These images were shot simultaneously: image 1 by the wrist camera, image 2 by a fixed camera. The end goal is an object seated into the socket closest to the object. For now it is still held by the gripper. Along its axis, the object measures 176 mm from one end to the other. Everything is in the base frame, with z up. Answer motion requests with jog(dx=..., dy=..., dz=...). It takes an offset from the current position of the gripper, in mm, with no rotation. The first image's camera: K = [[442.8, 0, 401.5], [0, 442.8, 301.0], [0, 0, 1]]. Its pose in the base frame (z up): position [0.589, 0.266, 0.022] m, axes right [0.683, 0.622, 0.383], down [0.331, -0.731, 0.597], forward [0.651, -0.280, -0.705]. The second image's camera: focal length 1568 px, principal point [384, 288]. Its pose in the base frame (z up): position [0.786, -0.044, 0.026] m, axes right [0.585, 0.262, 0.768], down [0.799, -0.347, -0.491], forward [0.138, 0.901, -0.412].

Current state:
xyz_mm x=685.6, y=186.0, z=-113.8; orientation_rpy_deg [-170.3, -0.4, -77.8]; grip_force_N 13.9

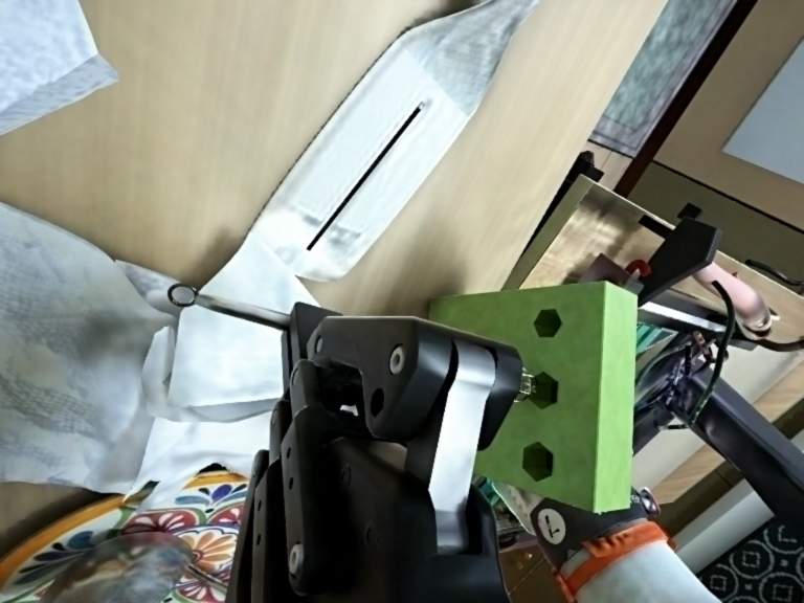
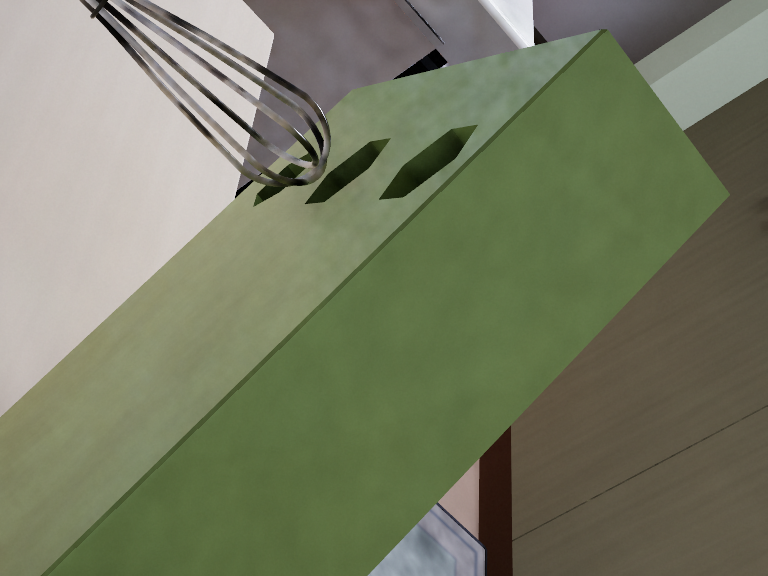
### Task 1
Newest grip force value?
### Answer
13.9 N
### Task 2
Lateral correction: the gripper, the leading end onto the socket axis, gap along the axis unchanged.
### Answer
jog(dx=-0.3, dy=1.8, dz=3.1)
